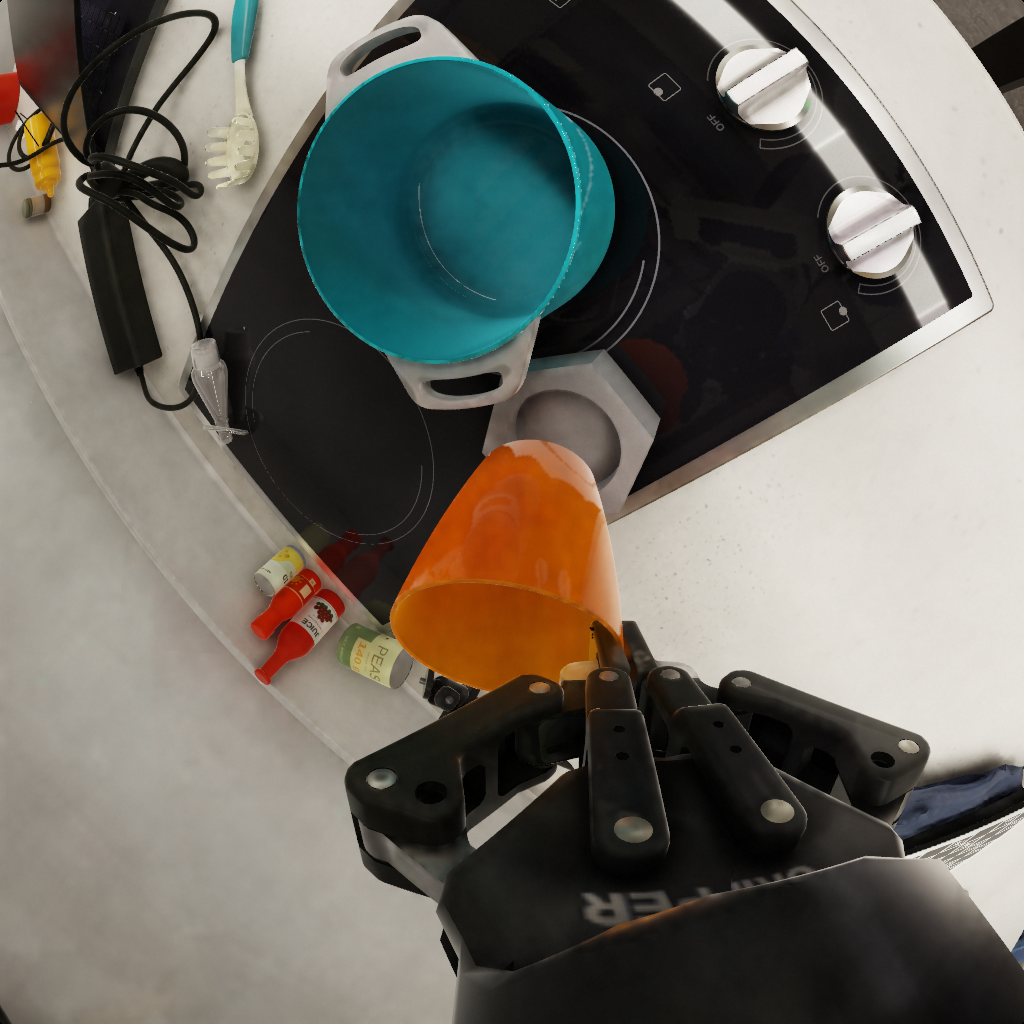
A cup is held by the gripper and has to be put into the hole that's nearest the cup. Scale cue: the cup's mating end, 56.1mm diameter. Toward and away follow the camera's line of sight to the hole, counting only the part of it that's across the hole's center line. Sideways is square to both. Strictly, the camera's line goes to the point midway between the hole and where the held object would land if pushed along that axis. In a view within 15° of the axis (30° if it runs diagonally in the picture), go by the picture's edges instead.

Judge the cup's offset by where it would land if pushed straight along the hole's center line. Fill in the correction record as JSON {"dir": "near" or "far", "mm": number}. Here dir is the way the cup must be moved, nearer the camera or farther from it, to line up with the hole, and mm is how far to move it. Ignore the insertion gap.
{"dir": "near", "mm": 3.8}
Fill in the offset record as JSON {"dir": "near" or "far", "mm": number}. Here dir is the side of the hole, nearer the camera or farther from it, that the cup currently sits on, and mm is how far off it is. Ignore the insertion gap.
{"dir": "far", "mm": 3.8}
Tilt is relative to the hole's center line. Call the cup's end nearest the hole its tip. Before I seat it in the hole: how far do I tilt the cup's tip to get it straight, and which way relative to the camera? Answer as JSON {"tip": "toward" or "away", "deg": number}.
{"tip": "away", "deg": 6}
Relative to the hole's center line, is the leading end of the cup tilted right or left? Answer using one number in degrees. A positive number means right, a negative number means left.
-16
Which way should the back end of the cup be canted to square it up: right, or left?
It should be canted left.
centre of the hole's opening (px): (562, 446)
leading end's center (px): (536, 485)
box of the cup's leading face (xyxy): [478, 437, 596, 525]
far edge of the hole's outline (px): (534, 486)
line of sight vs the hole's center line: 30°
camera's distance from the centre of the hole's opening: 23.8 cm
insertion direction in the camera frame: [0.37, -0.52, 0.77]
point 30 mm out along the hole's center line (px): (541, 475)
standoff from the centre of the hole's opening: 32.6 mm
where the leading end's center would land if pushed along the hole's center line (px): (559, 452)
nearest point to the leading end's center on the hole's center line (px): (539, 478)
